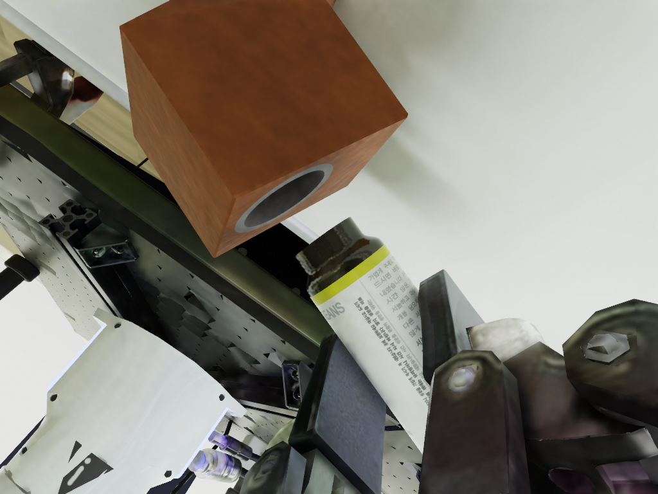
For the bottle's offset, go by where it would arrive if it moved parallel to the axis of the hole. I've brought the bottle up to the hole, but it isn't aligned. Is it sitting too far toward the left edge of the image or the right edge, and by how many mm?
The right edge, 2.8 mm

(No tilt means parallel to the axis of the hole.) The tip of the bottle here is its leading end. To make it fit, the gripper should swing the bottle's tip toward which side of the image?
Right

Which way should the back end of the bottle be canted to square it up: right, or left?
It should be canted left.

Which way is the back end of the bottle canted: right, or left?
It's canted right.

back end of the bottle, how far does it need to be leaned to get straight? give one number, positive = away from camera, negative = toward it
-2°

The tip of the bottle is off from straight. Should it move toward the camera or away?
away

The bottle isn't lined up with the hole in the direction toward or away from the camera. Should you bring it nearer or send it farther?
Farther

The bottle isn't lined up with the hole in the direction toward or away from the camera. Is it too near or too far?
Too near

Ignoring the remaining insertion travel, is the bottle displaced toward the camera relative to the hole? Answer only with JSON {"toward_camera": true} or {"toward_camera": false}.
{"toward_camera": true}
